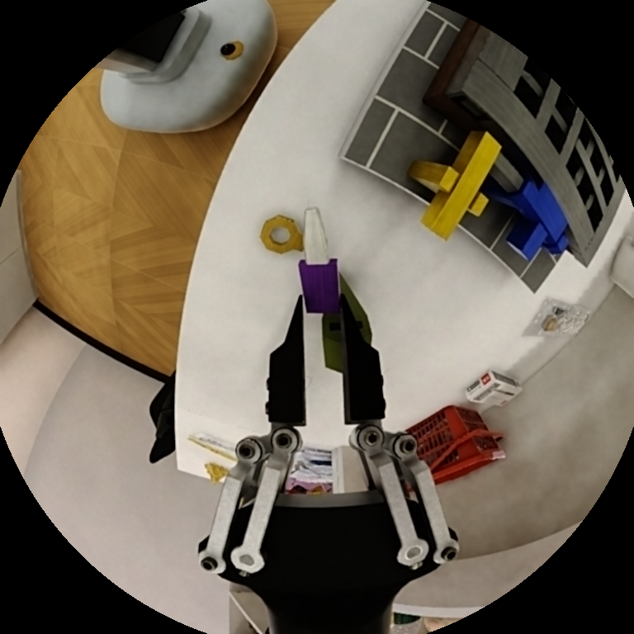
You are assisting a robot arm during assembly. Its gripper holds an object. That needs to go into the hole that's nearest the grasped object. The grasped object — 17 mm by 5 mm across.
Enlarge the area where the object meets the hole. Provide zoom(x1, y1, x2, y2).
zoom(240, 170, 430, 360)
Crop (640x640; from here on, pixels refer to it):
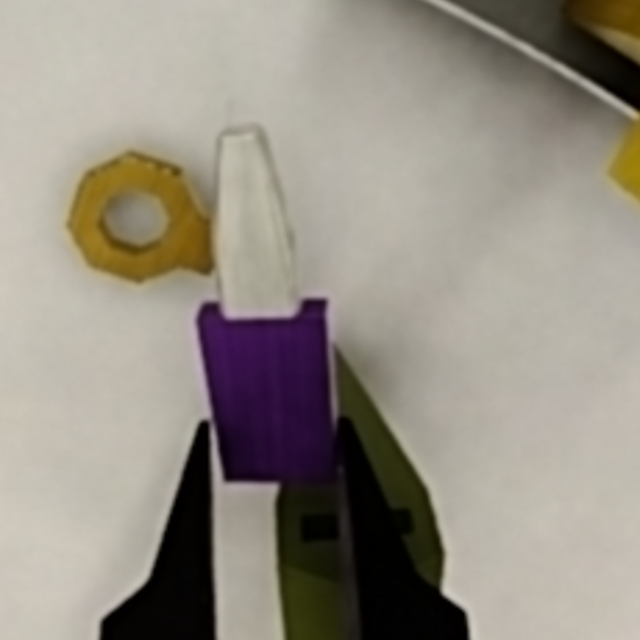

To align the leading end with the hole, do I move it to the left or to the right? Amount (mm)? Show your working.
Leading end at x=281, y=473, hole at x=357, y=524
Gap along the axis ≈ 11.6 mm
Pushed straight in, it lands at x=286, y=530
Its miss has a component of 71.0 px to the left
Scale that way ≈ 6.28 px/mm
Offset = 71.0 / 6.28 = 11.3 mm
Answer: Right, 11.3 mm

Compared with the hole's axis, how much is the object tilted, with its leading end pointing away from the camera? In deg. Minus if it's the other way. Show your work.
Leading end at x=281, y=473
50 mm back along its center line: x=241, y=143
If it were straight, that would be at x=250, y=140
The difference has a component of 1.9 px nearer to the camera
At about 2.14 px/mm, that's 1.9 / 2.14 = 0.9 mm
Its back end leans asin(0.9 / 50) = 1° that way, so its leading end points further from the camera
Answer: 1

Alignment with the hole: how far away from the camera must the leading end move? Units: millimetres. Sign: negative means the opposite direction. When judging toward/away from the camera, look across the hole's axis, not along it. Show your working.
Leading end at x=281, y=473, hole at x=357, y=524
Gap along the axis ≈ 11.6 mm
Pushed straight in, it lands at x=286, y=530
Its miss has a component of 2.8 px nearer to the camera
Scale that way ≈ 4.28 px/mm
Offset = 2.8 / 4.28 = 0.7 mm
Answer: 0.7

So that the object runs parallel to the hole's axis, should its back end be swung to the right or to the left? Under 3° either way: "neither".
neither

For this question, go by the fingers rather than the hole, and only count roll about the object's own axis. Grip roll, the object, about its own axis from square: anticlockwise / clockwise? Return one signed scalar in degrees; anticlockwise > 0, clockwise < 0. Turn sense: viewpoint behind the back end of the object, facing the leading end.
-8
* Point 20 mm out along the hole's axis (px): x=356, y=421
